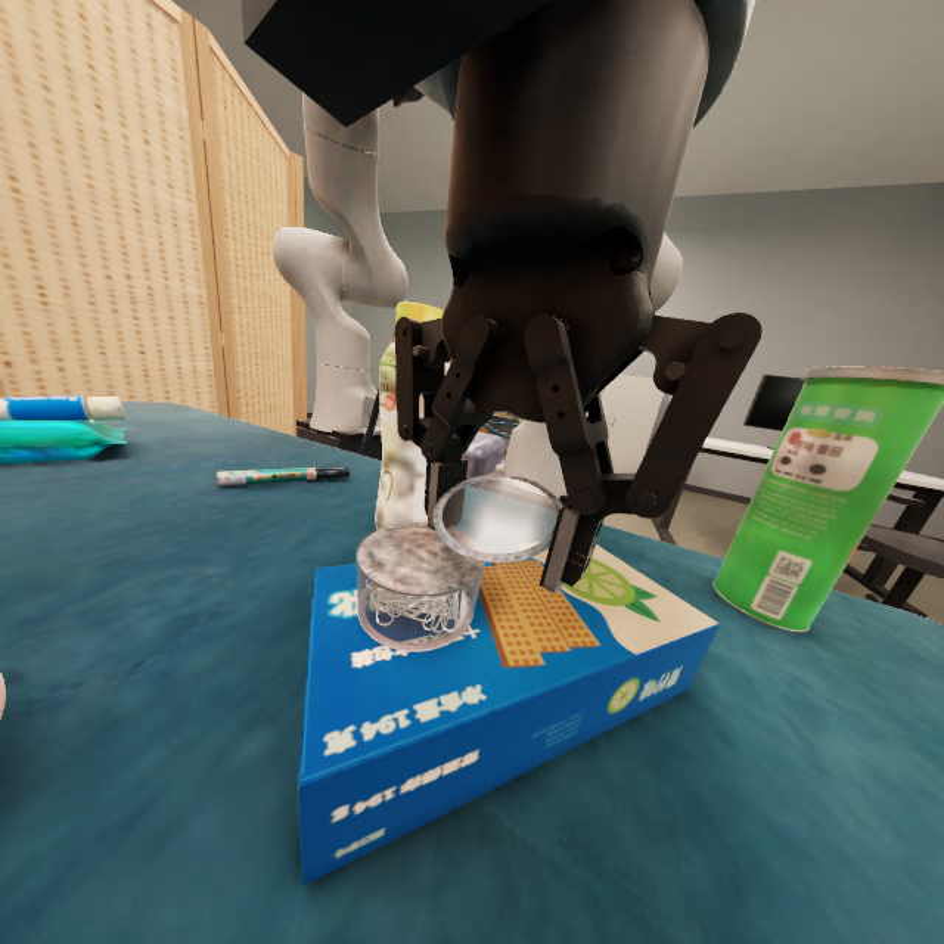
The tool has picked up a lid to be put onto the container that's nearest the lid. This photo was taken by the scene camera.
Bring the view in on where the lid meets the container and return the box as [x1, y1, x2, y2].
[230, 290, 660, 720]
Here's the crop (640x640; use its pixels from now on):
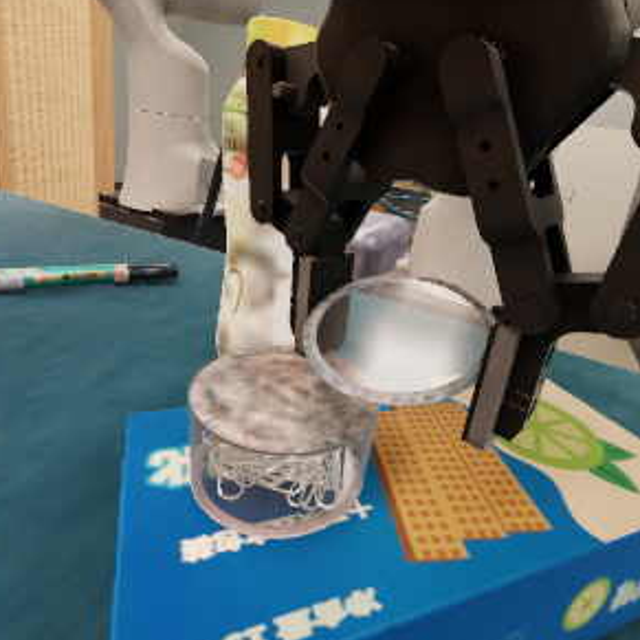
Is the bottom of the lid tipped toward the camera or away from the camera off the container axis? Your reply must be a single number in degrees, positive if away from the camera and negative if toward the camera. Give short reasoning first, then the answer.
If it were straight, the lid would be seen about 65° from end-on
It's seen about 48° from end-on
Its rear end leans 65 - 48 = 17° toward the camera, so its bottom points away from the camera
=> 17
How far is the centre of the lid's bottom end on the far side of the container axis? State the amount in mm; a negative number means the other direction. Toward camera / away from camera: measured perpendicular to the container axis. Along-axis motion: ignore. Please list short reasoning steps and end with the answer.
Bottom at (399, 341), container at (288, 388)
Gap along the axis ≈ 16.8 mm
Pushed straight on, it lands at (391, 386)
Its miss has a component of 17.3 px away from the camera
Scale that way ≈ 1.71 px/mm
Offset = 17.3 / 1.71 = 10.1 mm
=> 10.1
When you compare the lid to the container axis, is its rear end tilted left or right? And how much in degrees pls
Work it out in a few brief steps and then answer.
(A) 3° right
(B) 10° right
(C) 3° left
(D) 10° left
Bottom at (399, 341)
10 mm back along its center line: (399, 316)
If it were straight, that would be at (404, 312)
The difference has a component of 5.8 px left
At about 3.21 px/mm, that's 5.8 / 3.21 = 1.8 mm
Its rear end leans asin(1.8 / 10) = 10° that way, so its bottom points right
=> D
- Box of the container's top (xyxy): [187, 344, 381, 455]
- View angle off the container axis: 57°
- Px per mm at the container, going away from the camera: 1.9
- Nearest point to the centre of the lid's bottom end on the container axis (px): (293, 340)
